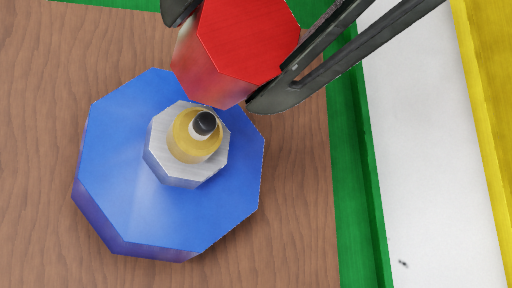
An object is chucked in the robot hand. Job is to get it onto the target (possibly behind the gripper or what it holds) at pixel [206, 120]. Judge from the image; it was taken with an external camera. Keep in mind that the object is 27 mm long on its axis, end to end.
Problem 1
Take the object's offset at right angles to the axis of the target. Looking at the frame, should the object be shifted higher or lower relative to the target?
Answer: Lower
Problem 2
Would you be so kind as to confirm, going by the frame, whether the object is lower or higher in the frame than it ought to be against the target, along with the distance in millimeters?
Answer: Higher, 8.8 mm
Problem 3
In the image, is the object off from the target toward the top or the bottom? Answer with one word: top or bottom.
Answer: top
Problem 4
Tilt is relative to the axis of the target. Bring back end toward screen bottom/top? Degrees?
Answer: Toward screen top, 6°
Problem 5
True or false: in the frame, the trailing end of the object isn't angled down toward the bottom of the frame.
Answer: False
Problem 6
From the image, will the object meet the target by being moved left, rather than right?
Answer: No
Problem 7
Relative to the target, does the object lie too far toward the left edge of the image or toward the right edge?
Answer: It lies too far toward the left edge.
